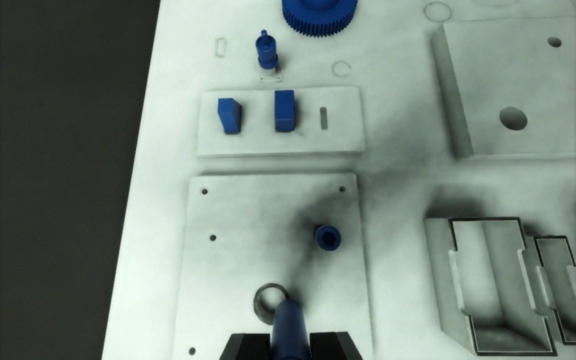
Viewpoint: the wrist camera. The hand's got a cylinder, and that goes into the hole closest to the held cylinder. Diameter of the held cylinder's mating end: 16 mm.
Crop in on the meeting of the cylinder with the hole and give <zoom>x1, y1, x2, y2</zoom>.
<zoom>230, 250, 340, 360</zoom>
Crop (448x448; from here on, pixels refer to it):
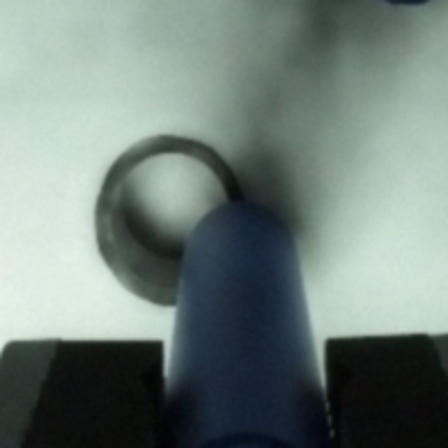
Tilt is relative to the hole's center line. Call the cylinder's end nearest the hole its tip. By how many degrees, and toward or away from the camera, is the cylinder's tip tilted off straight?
2 degrees, away from the camera.
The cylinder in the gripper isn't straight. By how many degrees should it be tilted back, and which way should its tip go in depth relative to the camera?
2°, tip toward the camera
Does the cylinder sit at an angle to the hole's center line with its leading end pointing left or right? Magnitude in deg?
Left, 1°
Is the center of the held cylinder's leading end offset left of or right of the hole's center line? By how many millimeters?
Right, 10.6 mm
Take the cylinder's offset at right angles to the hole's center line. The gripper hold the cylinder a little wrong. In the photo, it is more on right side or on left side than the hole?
Right side
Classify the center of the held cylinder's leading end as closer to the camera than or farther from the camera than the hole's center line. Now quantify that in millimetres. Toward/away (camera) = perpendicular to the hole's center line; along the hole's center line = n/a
Farther, 3.4 mm
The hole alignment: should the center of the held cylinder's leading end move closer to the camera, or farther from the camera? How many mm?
Closer, 3.4 mm
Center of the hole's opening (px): [170, 219]
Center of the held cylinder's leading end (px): [240, 264]
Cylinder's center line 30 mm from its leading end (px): [243, 404]
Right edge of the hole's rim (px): [231, 230]
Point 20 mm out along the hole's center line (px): [151, 297]
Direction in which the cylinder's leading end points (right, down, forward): [0.00, 0.24, 0.97]
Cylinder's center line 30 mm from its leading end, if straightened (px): [234, 418]
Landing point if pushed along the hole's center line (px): [241, 259]
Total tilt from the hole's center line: 3°
